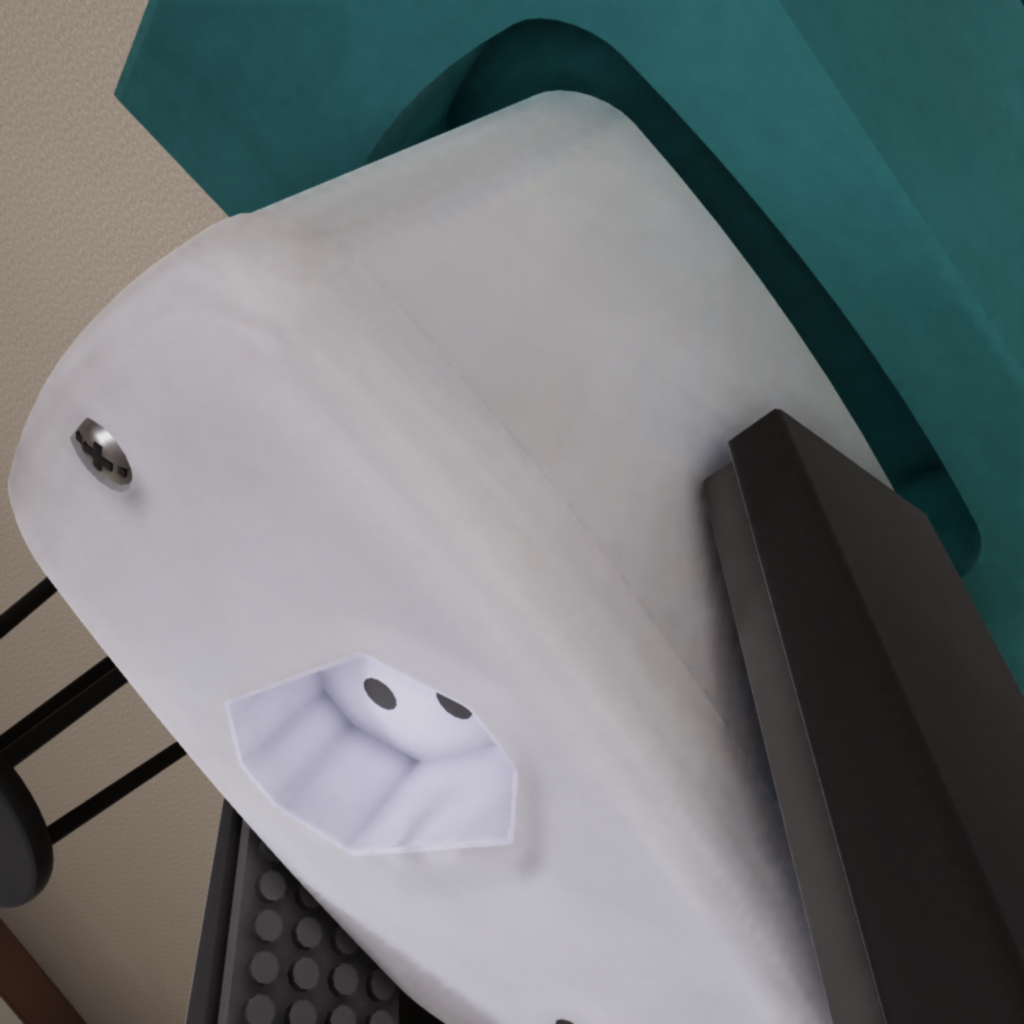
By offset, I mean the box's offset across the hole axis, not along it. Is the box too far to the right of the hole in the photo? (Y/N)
Y
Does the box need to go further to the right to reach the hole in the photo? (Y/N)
N
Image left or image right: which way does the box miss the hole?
Image right
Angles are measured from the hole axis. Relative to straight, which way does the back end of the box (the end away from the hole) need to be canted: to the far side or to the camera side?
Far side
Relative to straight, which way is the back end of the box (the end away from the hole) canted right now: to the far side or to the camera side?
Camera side
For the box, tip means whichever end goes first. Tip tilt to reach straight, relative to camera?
17° toward the camera.
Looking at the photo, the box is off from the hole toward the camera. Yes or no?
No
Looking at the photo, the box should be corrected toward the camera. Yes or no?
Yes
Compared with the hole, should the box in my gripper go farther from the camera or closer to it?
It should go closer to the camera.
